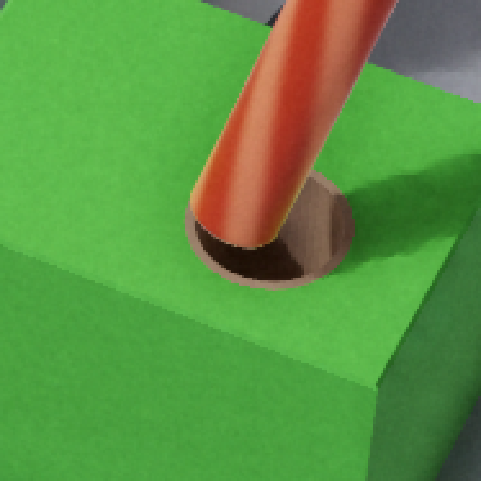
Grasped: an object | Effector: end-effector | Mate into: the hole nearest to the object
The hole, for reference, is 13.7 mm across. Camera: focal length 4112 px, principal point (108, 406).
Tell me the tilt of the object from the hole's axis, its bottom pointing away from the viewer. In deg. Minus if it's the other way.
-12.9

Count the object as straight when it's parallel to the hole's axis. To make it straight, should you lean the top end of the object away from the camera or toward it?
toward

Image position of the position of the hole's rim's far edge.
(274, 166)

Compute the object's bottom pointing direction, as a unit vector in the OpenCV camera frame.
[-0.35, 0.70, 0.62]

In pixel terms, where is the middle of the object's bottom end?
(232, 217)

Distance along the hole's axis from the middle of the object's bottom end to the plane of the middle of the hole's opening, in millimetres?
6.2 mm

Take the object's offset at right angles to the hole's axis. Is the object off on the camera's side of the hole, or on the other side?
the camera's side

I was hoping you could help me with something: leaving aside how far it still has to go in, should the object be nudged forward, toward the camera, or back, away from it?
back

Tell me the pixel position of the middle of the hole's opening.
(269, 223)

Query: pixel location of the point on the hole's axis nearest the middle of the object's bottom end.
(273, 179)

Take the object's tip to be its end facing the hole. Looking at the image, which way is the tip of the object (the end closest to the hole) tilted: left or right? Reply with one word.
left

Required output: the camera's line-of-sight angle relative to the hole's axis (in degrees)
39.9°

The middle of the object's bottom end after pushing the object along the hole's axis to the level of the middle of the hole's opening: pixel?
(229, 261)
